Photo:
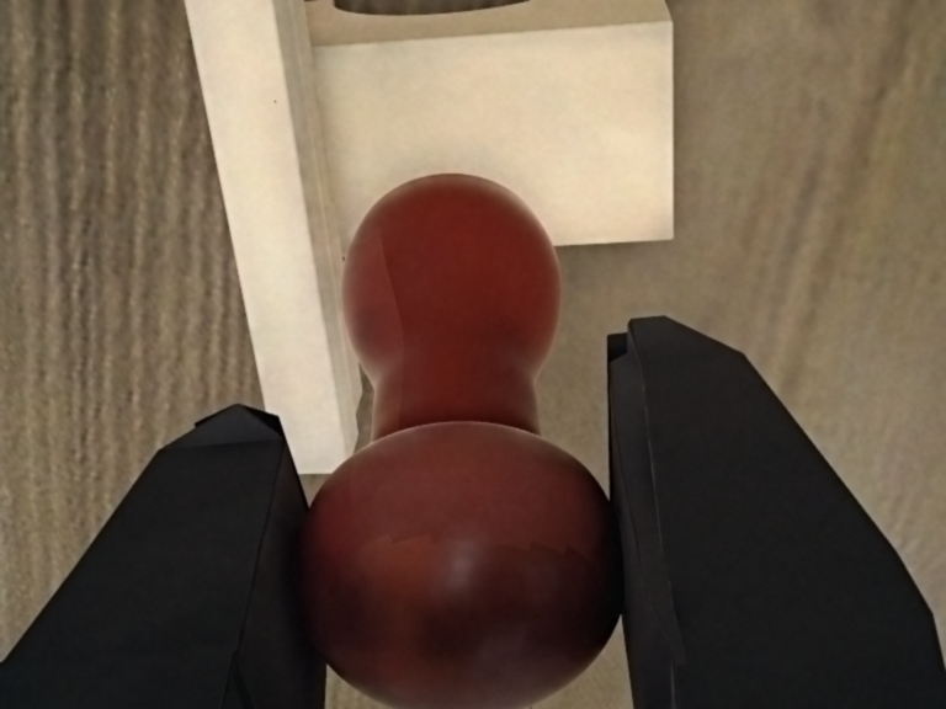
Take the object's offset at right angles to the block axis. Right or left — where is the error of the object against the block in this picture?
Left

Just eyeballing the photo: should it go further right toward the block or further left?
It should go further right.

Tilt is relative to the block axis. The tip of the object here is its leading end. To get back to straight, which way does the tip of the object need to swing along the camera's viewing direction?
Away from the camera

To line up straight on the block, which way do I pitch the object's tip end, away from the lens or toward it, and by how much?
Away from the lens, 8°

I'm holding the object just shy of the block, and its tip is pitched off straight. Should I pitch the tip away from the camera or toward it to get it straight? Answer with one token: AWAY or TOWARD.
AWAY

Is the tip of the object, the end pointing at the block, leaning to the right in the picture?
No

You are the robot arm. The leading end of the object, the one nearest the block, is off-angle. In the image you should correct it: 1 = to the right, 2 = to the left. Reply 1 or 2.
1

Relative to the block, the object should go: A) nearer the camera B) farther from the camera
A

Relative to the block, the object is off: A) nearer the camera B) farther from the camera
B
